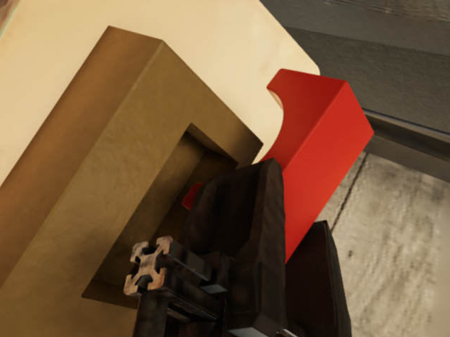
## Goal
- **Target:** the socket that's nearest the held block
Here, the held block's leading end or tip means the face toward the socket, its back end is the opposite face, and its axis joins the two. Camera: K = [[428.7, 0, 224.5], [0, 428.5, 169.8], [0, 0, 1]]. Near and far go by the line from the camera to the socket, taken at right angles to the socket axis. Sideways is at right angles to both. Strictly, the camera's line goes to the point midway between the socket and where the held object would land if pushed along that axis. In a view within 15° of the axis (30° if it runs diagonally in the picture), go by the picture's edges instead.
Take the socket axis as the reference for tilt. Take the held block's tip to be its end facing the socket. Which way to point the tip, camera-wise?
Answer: Toward the camera.
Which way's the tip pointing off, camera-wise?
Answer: Away from the camera.
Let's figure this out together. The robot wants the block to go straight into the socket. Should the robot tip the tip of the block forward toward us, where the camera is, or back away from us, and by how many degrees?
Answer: Forward toward us, 7 degrees.
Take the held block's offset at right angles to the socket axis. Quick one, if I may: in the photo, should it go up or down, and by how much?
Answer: Down, 36 mm
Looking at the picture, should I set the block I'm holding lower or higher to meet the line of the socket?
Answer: lower
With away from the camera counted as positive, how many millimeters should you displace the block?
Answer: -17 mm
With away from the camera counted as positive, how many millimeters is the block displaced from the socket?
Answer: 17 mm
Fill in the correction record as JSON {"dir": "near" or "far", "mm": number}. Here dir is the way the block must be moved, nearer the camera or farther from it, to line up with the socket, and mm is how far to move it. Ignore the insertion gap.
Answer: {"dir": "near", "mm": 17}
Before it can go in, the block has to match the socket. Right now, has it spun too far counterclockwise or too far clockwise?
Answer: clockwise
